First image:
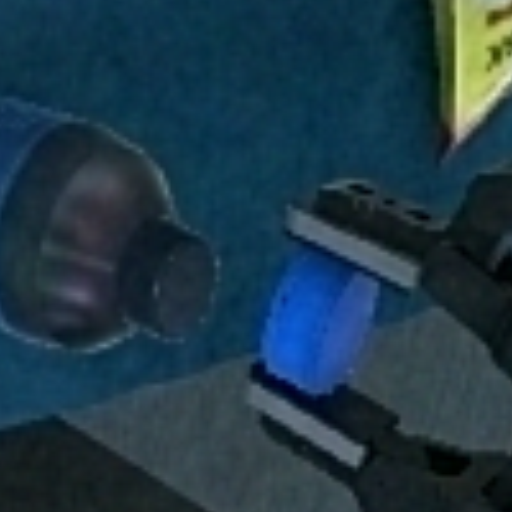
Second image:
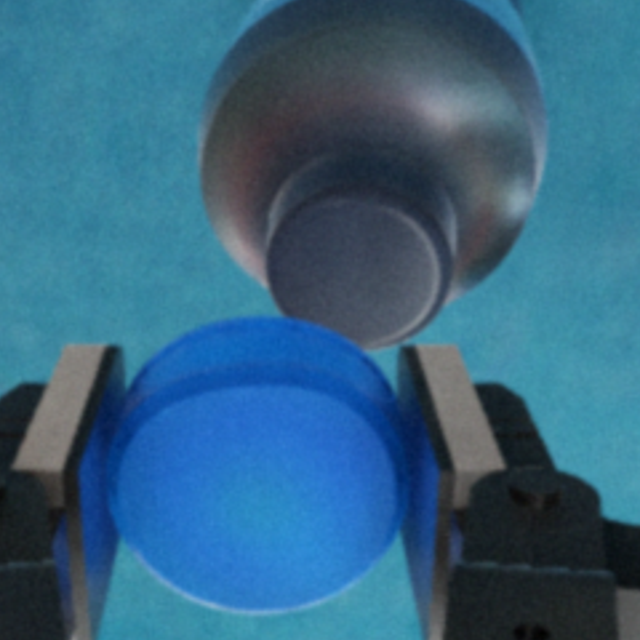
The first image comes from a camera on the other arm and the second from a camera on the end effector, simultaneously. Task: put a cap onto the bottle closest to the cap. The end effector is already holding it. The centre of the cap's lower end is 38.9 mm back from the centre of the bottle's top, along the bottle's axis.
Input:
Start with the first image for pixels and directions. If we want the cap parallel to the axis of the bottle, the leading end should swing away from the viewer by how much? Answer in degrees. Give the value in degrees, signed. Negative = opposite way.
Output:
11.3
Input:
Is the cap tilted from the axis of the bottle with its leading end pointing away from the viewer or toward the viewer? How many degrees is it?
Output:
11.3 deg toward
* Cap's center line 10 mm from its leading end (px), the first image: (332, 320)
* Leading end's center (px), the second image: (260, 439)
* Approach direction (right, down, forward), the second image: [0.11, -0.46, 0.88]
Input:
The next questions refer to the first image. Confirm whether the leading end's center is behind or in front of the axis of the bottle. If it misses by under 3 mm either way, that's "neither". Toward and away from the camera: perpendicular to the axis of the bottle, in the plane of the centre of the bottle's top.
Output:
In front
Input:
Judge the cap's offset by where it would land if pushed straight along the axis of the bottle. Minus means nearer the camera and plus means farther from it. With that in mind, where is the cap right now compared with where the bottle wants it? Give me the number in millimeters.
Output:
-5.0 mm
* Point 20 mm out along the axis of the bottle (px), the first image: (242, 315)
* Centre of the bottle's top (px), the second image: (357, 276)
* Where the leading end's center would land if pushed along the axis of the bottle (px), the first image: (189, 252)
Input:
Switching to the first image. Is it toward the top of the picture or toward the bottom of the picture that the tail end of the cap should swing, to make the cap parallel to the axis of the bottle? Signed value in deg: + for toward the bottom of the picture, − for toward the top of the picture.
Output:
-3.0
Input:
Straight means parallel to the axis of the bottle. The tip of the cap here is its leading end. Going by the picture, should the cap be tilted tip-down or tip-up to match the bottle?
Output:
tip-down
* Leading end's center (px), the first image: (300, 302)
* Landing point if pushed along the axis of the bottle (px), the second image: (291, 283)
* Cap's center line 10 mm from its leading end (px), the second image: (260, 478)
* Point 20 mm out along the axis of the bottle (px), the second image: (350, 349)
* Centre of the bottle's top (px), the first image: (188, 289)
